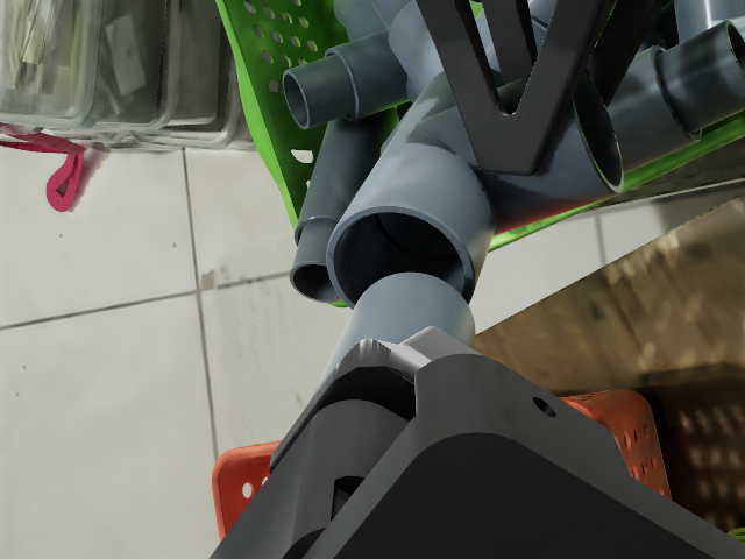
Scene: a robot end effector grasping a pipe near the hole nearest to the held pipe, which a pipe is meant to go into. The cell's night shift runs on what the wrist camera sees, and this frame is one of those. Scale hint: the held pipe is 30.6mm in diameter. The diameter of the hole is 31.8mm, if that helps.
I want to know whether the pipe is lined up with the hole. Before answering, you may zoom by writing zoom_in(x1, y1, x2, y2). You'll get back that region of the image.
zoom_in(220, 200, 510, 490)
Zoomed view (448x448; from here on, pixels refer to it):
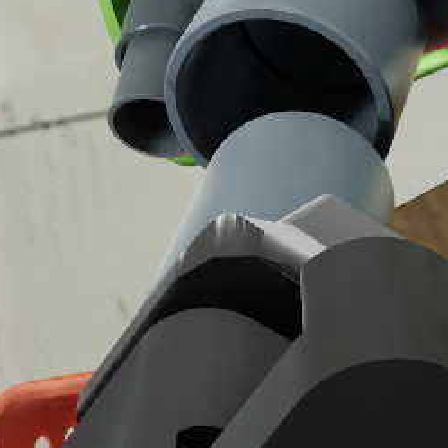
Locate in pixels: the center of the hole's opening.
(276,111)
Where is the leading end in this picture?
(297,202)
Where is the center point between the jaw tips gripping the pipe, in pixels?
(293,314)
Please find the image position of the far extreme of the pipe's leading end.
(262,281)
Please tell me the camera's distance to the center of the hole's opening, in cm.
21.3 cm
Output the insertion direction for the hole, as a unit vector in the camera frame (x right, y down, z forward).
[0.28, -0.54, 0.79]
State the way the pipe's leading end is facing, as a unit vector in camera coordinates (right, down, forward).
[0.15, -0.33, 0.93]
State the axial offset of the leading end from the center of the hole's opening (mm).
7.2
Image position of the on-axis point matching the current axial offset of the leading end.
(264,136)
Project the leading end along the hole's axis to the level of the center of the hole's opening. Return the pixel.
(308,175)
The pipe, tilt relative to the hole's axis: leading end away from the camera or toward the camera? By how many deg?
17° away
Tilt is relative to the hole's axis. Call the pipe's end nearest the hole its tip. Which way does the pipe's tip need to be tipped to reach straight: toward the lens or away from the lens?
Toward the lens, by 17°.
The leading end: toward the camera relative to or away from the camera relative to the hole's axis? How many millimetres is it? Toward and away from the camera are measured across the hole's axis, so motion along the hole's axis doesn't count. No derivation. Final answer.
9.3 mm away
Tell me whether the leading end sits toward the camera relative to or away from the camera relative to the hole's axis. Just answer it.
Away
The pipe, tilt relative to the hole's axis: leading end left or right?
Left
